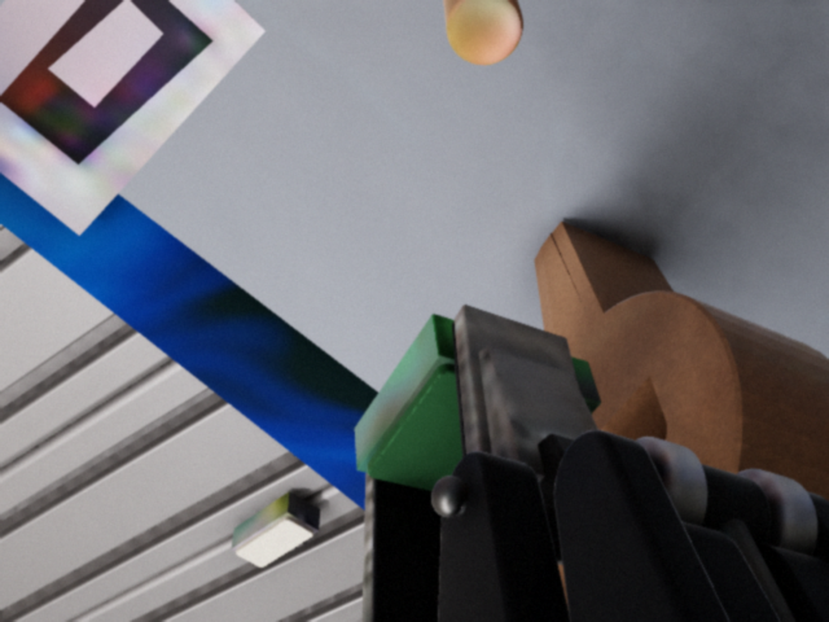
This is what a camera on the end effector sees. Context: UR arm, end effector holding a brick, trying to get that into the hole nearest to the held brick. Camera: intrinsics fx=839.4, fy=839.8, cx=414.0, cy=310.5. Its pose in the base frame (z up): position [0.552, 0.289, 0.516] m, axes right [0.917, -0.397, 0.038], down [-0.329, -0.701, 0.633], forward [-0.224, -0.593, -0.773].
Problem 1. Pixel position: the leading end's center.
[547, 439]

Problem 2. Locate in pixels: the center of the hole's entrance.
[607, 459]

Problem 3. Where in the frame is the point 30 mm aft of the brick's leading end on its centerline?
[402, 401]

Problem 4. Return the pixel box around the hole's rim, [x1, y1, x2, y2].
[554, 375, 670, 539]

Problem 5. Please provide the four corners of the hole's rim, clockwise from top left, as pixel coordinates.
[649, 375], [670, 433], [567, 539], [554, 481]

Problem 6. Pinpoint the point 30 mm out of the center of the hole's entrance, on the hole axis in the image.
[480, 419]

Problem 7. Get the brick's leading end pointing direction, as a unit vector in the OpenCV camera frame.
[0.89, 0.28, 0.37]

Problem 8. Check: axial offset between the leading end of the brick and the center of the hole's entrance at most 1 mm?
no

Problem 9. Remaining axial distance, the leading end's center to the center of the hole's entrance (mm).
21.3 mm

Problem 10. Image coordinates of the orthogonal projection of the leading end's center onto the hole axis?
[518, 431]

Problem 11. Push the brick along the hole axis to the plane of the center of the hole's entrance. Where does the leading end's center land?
[641, 469]

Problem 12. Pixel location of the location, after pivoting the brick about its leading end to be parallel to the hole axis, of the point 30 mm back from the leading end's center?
[401, 393]

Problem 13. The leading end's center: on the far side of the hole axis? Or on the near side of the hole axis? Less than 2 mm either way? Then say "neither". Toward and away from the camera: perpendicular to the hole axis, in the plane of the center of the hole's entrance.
near side

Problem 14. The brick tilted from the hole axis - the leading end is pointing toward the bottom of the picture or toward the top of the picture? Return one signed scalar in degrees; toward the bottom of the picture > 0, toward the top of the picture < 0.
-3

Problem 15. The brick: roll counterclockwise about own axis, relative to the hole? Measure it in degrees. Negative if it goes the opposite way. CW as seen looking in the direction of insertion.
-2

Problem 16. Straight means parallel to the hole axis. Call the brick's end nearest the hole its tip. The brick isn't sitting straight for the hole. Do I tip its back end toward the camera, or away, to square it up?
Away

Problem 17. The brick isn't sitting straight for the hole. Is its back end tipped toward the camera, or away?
Toward

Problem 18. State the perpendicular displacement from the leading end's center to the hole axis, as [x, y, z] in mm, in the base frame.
[-6.2, -5.3, -9.0]

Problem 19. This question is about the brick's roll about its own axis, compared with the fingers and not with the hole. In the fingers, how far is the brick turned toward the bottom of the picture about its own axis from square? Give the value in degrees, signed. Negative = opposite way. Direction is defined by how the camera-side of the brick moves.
0

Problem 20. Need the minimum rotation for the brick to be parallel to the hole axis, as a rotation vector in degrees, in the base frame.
[-3, -3, 1]

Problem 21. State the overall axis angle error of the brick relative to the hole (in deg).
4 degrees
